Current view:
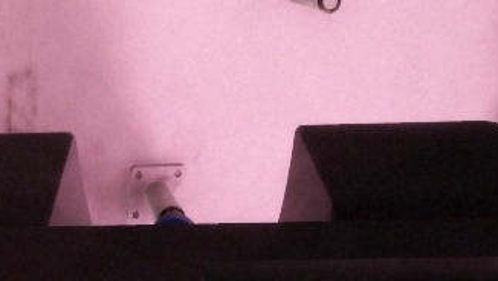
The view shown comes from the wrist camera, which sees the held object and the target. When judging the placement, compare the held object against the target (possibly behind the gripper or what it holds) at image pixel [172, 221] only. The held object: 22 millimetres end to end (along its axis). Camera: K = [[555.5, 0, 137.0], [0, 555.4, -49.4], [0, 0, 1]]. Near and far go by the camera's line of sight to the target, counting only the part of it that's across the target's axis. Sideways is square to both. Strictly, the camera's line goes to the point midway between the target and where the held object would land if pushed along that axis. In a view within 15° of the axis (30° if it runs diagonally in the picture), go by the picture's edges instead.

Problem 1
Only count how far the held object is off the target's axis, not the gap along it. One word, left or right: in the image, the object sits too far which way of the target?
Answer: left

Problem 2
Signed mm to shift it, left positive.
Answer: -1.8 mm

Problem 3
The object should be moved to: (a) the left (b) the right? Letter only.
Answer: b

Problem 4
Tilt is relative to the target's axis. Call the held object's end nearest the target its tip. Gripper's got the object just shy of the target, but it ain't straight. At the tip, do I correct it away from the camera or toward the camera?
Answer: Toward

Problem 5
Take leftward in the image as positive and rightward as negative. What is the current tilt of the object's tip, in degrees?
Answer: -10°

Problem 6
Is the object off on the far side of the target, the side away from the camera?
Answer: Yes

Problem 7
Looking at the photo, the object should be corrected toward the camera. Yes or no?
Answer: Yes
